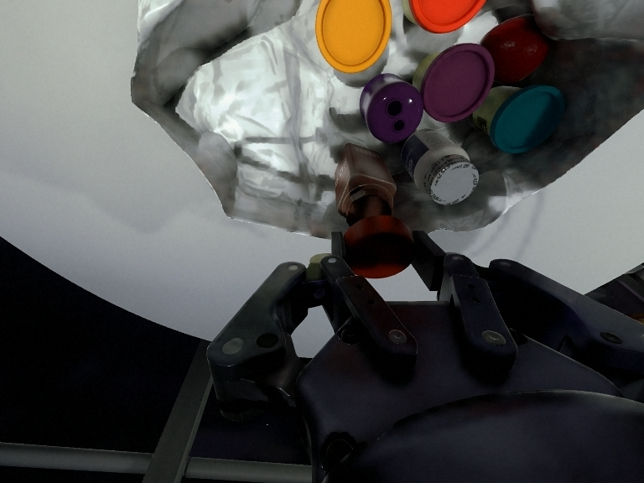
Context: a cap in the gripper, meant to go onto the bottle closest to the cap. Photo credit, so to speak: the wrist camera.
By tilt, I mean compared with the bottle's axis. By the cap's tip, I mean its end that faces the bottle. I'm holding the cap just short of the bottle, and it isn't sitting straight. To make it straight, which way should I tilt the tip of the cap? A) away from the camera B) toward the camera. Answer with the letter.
A
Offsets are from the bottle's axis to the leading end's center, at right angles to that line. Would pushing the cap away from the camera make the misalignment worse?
No
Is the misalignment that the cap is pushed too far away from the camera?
No
